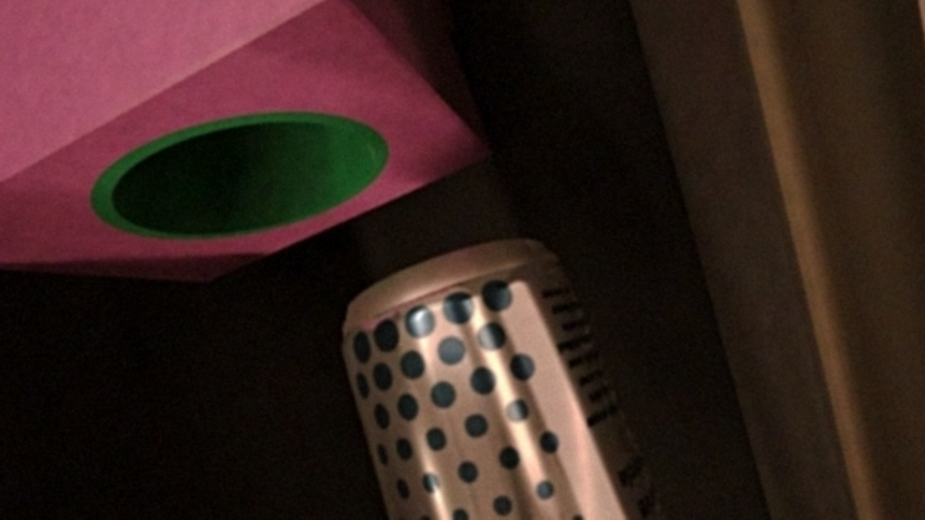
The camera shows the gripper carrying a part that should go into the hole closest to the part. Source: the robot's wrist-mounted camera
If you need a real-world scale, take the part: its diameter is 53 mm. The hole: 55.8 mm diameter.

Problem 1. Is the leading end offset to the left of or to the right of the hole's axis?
Right
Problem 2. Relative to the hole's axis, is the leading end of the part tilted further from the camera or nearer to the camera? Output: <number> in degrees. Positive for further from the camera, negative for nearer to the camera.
1
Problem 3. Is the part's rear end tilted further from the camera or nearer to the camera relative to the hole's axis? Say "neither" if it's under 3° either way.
neither
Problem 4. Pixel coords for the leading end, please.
(445,277)
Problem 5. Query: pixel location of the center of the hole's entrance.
(255,186)
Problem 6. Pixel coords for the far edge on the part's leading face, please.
(439,296)
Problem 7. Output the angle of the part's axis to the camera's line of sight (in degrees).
79
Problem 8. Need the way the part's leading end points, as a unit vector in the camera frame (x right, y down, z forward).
[-0.32, -0.92, 0.21]
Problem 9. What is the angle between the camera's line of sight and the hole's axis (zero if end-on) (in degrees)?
67
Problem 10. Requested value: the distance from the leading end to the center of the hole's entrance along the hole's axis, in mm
33.1
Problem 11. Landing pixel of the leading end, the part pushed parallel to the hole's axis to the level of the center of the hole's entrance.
(402,147)
